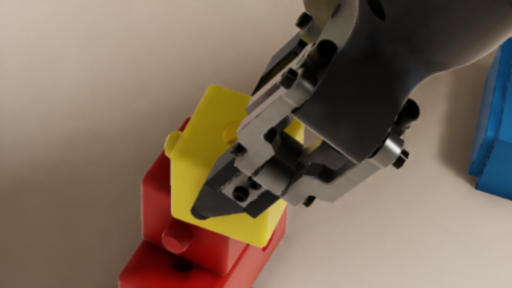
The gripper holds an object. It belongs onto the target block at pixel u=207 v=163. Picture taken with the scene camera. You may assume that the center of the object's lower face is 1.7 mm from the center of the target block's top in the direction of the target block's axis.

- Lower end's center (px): (236, 197)
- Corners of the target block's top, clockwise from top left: (188, 113), (273, 148), (227, 216), (141, 179)
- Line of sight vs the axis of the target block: 38.8°
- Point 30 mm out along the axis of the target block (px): (208, 108)
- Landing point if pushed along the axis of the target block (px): (236, 200)
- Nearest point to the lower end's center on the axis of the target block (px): (207, 160)
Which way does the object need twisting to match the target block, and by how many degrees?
Clockwise, 5.0°
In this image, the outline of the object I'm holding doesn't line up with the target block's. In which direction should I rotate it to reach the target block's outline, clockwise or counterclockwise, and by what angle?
Clockwise, 5.0°.
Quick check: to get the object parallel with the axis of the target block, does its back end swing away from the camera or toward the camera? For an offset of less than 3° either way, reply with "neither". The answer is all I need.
neither
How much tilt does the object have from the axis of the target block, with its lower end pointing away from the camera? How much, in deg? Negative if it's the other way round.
0.8
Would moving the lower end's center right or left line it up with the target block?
Left
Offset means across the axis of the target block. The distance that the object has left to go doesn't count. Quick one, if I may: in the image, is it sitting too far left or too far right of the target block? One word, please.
right
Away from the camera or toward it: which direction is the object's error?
Toward the camera.
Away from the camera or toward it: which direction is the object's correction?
Away from the camera.
